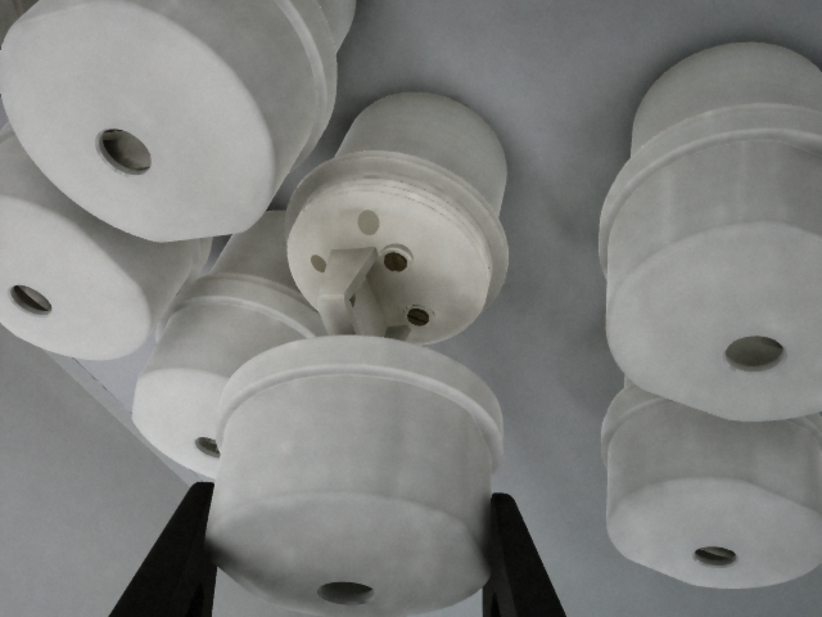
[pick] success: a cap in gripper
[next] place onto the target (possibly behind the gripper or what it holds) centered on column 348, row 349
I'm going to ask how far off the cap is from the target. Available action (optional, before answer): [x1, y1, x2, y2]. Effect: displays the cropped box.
[110, 117, 610, 617]
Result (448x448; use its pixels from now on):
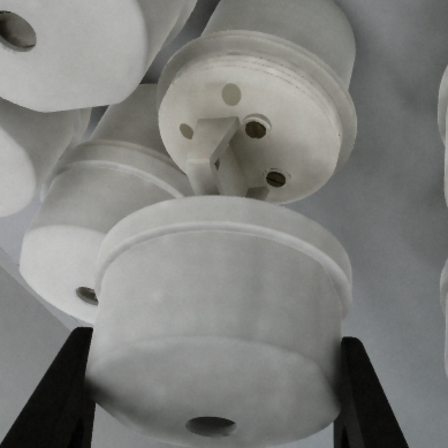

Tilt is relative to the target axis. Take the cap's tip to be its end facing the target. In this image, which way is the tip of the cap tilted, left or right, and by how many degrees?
Left, 11 degrees

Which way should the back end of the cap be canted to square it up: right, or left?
It should be canted left.

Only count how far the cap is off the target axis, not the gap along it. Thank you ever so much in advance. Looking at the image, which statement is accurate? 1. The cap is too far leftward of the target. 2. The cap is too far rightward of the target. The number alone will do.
2

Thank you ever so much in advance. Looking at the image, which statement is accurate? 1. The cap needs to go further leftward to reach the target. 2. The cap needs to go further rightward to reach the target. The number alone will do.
1

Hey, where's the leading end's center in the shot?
(225, 273)

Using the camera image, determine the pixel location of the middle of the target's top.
(213, 208)

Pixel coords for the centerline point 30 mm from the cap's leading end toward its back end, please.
(212, 420)

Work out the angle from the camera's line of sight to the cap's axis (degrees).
57°

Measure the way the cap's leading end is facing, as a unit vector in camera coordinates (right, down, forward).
[0.03, -0.75, 0.66]

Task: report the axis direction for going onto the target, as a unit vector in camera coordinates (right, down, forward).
[0.22, -0.71, 0.67]

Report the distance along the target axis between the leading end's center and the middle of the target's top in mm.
14.2 mm

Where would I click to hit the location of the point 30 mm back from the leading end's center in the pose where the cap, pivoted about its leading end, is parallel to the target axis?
(180, 413)

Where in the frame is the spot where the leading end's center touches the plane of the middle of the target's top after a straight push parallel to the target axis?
(242, 220)
